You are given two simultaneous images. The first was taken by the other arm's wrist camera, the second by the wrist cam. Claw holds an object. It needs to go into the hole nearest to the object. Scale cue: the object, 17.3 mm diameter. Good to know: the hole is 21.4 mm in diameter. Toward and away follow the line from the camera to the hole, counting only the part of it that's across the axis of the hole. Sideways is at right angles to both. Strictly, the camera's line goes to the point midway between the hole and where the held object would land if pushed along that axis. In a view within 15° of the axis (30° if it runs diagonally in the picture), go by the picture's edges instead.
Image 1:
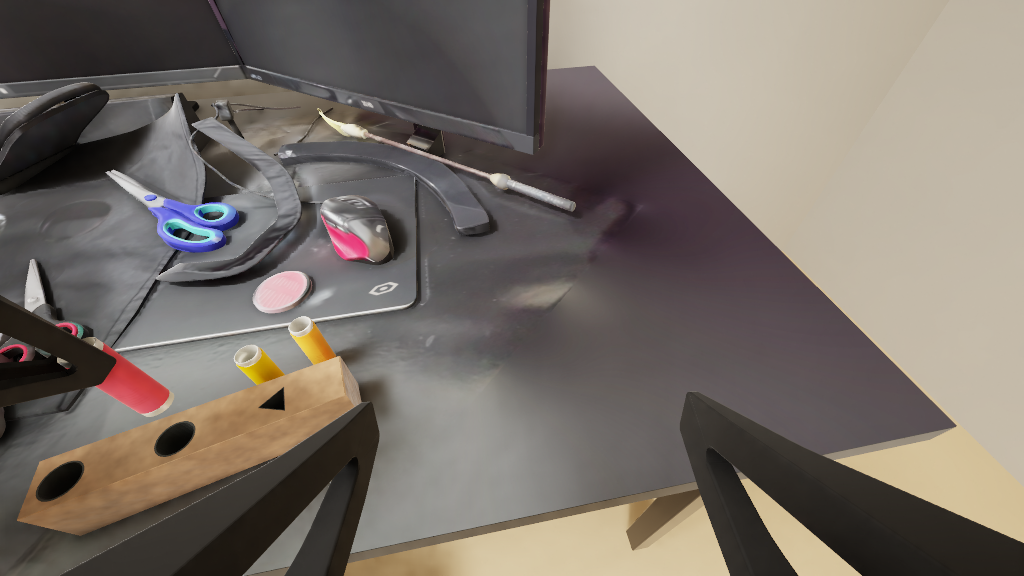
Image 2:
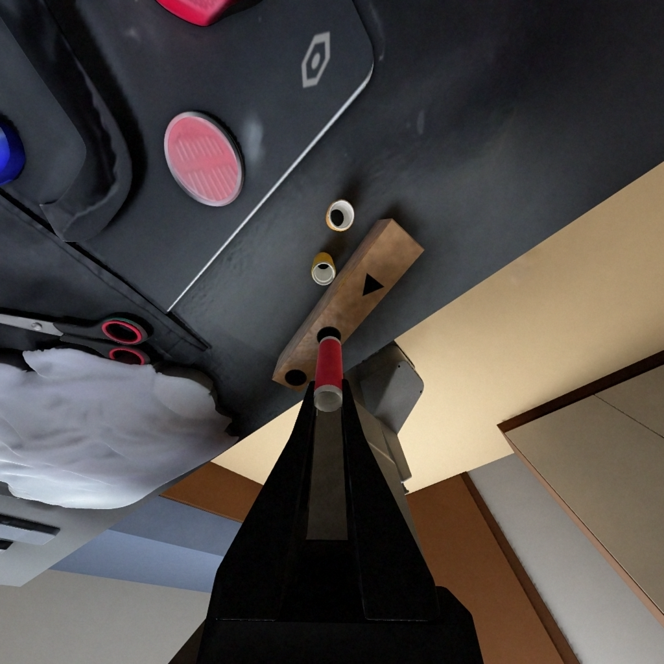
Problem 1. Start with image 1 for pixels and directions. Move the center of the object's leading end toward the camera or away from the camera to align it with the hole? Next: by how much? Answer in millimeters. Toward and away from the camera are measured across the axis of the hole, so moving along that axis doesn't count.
Away, 1.1 mm
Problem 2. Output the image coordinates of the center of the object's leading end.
(159, 404)
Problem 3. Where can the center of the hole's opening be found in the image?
(175, 438)
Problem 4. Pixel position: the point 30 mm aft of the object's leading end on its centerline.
(120, 378)
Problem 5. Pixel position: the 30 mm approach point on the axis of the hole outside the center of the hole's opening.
(141, 418)
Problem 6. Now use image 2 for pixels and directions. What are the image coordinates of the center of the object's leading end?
(330, 345)
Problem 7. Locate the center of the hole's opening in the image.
(328, 337)
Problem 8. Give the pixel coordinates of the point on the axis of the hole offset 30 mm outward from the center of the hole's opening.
(330, 355)
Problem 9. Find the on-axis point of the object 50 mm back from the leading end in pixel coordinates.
(328, 391)
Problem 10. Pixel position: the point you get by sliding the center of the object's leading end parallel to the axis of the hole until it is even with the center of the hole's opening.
(329, 327)
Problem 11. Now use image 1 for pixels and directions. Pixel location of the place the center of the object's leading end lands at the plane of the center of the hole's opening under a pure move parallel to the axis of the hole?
(190, 424)
